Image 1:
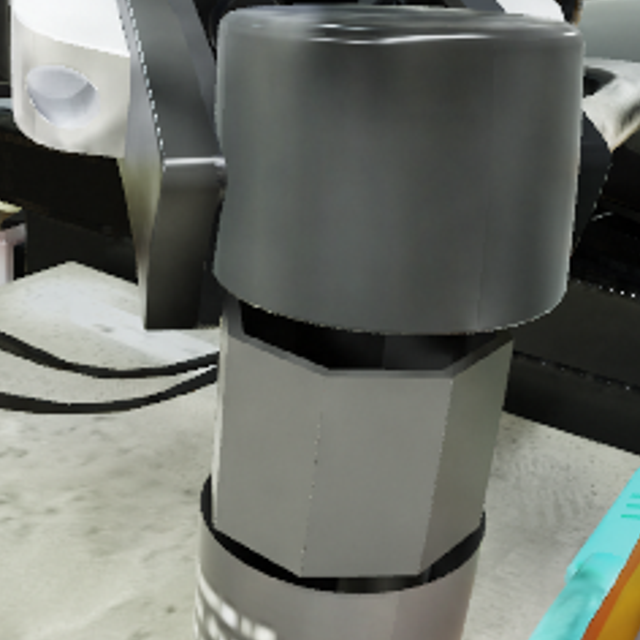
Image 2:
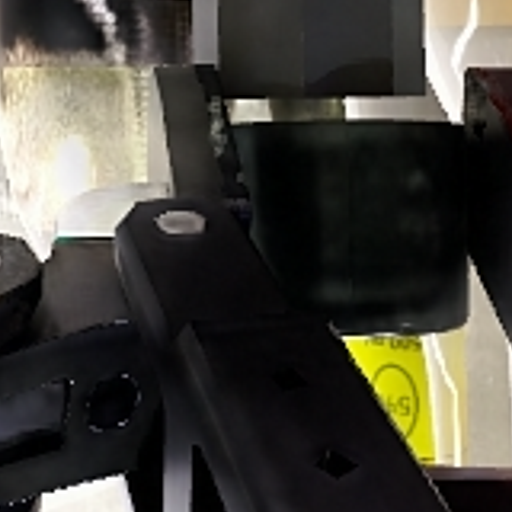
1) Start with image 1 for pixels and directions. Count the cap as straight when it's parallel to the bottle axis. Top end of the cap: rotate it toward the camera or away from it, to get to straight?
Toward
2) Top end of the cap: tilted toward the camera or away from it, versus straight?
Away
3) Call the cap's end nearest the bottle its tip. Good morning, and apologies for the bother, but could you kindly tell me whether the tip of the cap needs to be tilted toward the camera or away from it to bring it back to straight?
Away
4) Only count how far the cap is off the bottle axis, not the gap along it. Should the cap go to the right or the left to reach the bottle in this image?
The left
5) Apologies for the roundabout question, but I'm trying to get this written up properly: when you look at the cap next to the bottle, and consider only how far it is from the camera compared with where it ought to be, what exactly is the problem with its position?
It's too far from the camera
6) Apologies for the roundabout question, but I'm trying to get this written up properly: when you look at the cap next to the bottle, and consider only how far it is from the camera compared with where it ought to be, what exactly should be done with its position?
Move it closer to the camera
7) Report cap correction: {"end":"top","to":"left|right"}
{"end":"top","to":"right"}
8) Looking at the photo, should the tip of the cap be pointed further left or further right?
It should be pointed further left.
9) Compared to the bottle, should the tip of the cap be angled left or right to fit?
Left.
